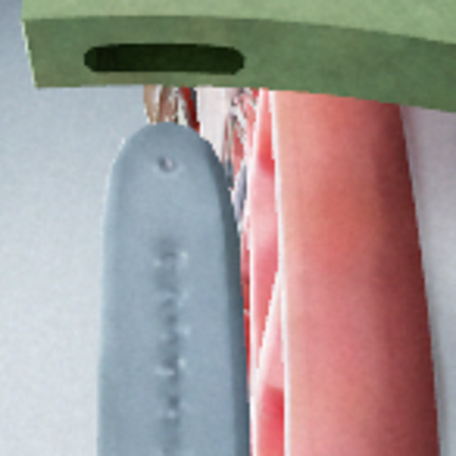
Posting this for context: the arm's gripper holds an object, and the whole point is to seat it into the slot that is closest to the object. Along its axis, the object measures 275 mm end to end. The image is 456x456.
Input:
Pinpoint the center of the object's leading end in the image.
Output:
[166, 126]
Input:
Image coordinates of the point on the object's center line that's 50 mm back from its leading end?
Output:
[172, 371]
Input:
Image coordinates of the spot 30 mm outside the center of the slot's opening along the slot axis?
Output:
[162, 187]
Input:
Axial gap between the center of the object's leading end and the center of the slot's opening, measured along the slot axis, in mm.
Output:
5.7 mm
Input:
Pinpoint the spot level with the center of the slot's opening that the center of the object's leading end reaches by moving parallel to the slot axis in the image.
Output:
[166, 104]
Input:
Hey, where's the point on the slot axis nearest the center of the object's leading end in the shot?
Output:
[163, 79]
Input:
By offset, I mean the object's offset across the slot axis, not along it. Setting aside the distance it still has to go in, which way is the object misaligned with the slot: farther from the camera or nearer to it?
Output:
Farther
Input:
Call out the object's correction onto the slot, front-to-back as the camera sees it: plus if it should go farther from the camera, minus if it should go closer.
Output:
-11.2 mm
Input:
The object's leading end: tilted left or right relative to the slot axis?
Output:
Left
